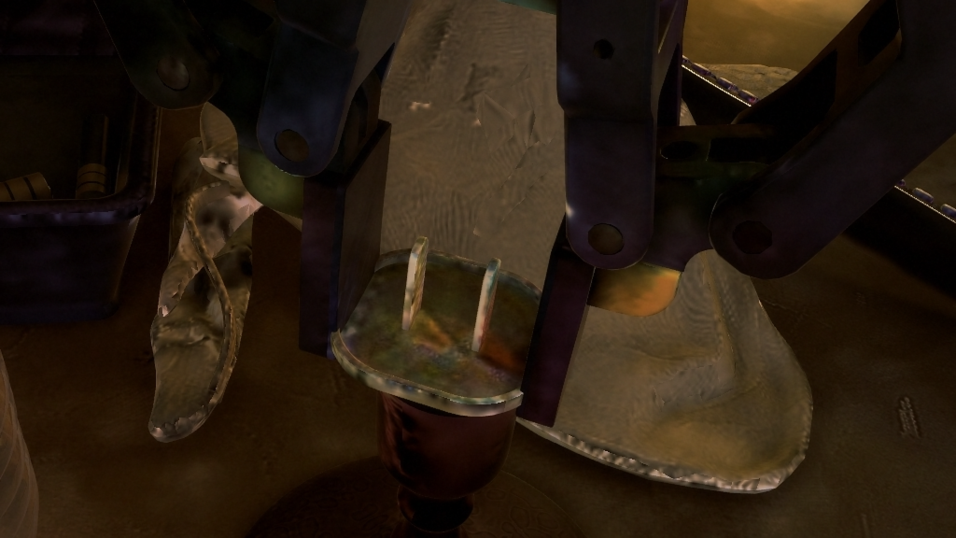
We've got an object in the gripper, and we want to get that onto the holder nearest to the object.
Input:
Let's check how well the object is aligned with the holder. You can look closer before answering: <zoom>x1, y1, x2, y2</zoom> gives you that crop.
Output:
<zoom>300, 170, 610, 480</zoom>
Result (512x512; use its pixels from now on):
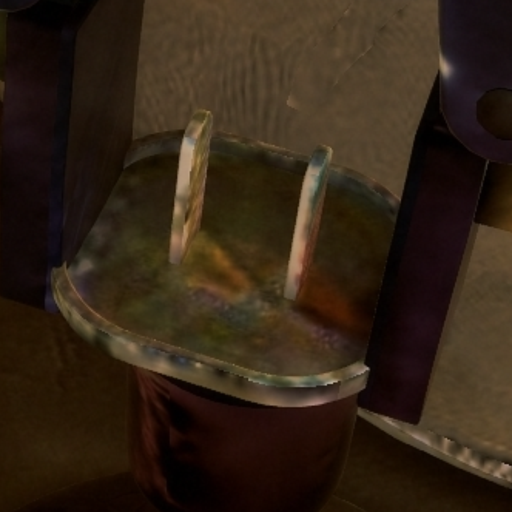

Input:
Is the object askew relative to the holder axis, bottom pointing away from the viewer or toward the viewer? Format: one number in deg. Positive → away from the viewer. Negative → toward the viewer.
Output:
1

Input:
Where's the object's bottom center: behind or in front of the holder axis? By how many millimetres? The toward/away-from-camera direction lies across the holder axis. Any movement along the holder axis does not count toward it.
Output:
1.8 mm in front

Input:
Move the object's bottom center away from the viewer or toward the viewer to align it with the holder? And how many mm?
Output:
1.8 mm away
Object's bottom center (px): [239, 271]
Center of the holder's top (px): [253, 304]
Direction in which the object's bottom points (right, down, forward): [-0.12, 0.74, 0.66]
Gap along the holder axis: 6.6 mm
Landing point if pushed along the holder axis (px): [234, 314]
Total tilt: 1°
